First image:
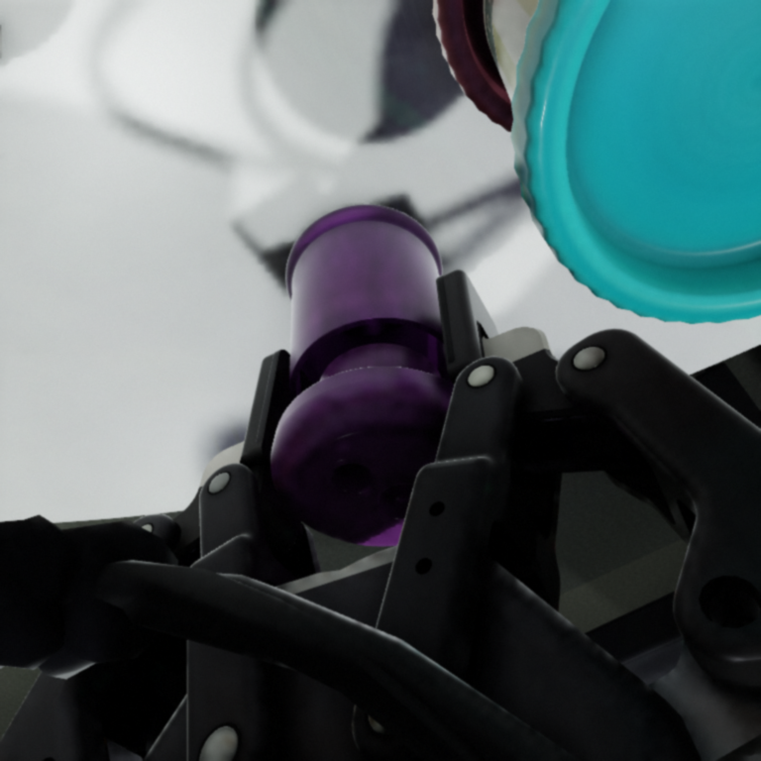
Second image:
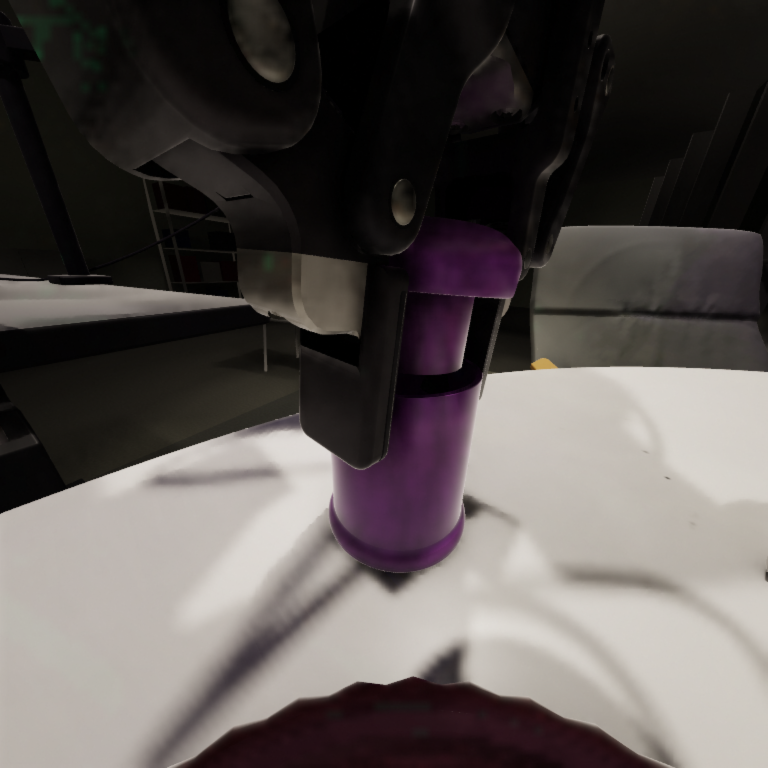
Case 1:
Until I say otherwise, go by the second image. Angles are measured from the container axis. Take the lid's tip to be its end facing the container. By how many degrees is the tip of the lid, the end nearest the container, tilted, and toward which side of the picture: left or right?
3° to the left
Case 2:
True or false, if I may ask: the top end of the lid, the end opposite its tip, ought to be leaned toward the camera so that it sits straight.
True
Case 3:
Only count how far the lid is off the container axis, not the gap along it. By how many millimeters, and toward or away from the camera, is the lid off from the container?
2.1 mm toward the camera.
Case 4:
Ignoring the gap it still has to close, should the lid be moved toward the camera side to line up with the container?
No
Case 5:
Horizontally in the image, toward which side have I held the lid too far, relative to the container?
The right.
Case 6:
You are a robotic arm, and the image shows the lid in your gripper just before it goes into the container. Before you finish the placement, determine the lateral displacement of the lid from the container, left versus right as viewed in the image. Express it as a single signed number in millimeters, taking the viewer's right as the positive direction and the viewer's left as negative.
+0.9 mm
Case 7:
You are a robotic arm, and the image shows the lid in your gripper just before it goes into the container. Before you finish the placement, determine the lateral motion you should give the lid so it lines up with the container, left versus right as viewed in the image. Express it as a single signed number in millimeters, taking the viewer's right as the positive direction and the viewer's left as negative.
-0.9 mm
